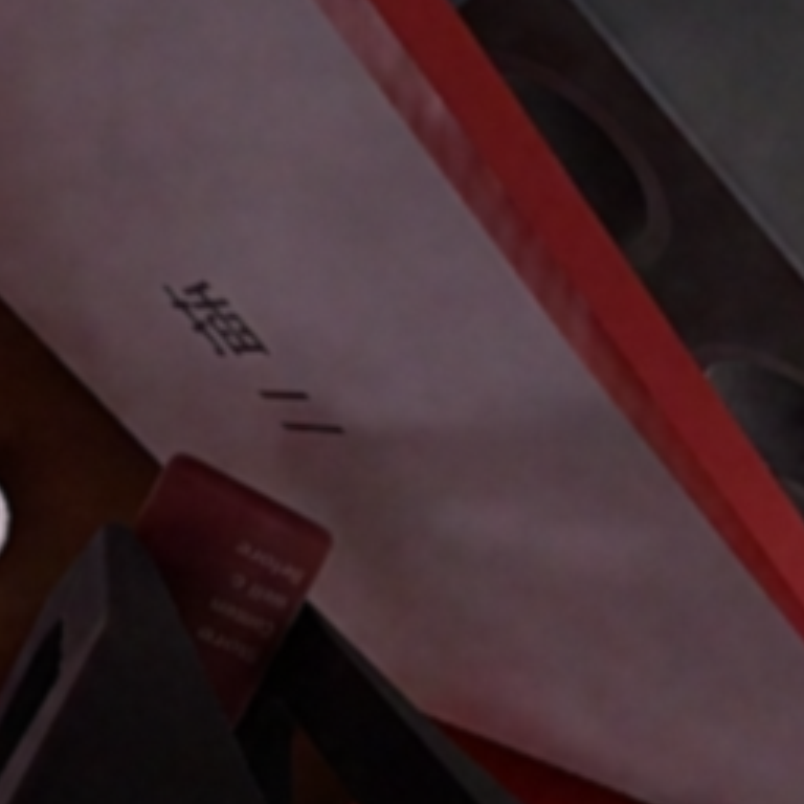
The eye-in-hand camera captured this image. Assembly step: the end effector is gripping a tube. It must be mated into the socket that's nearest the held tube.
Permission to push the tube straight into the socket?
No. Tilt the tube's tail end 14° to the left and 5° toward the viewer, pivoting on its leading end. Then slide it straight in.
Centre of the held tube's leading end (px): (258, 489)
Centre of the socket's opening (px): (555, 165)
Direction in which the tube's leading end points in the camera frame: [0.48, -0.88, -0.05]
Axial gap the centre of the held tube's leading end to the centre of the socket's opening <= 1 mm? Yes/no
No
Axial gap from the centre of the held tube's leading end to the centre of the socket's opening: 53.9 mm
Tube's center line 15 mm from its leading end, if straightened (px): (174, 581)
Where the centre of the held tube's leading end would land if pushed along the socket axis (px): (554, 166)
